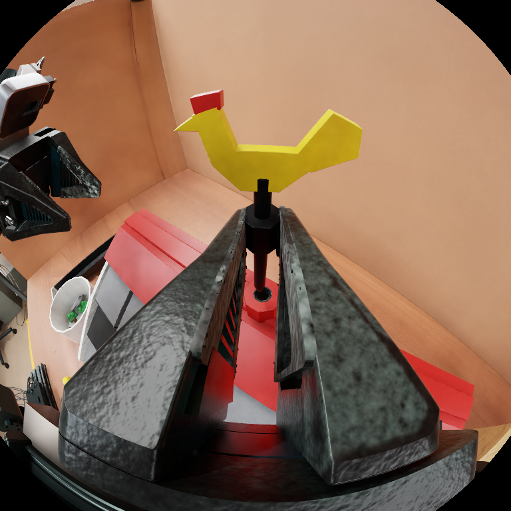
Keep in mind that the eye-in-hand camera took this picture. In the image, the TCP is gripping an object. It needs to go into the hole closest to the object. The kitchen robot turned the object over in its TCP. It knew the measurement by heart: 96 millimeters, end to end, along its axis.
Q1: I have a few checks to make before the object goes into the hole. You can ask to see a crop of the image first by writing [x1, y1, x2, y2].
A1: [210, 230, 310, 330]
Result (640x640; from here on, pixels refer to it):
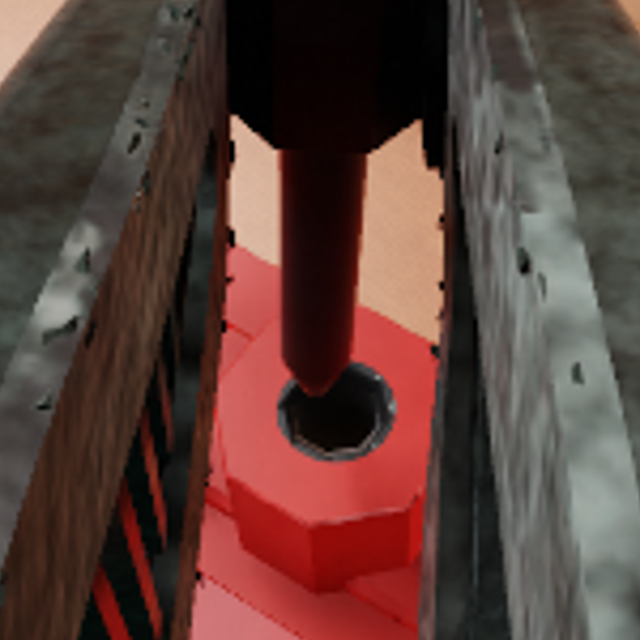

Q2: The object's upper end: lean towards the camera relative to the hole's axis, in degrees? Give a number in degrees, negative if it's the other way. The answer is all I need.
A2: 0.8

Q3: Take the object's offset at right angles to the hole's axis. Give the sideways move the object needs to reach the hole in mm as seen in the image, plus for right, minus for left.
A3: +1.7 mm

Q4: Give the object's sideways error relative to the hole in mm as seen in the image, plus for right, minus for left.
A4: -1.7 mm

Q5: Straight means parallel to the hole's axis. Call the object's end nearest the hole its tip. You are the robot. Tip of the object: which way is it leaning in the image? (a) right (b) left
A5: b

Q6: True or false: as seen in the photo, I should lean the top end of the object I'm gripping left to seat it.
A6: True

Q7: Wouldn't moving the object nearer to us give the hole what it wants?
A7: No

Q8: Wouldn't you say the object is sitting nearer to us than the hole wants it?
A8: Yes
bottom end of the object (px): [314, 384]
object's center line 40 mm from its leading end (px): [326, 67]
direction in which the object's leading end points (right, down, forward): [0.00, 0.62, 0.78]
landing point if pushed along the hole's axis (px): [318, 427]
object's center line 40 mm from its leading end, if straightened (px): [285, 63]
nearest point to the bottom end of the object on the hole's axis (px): [333, 365]
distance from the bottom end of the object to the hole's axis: 2.4 mm
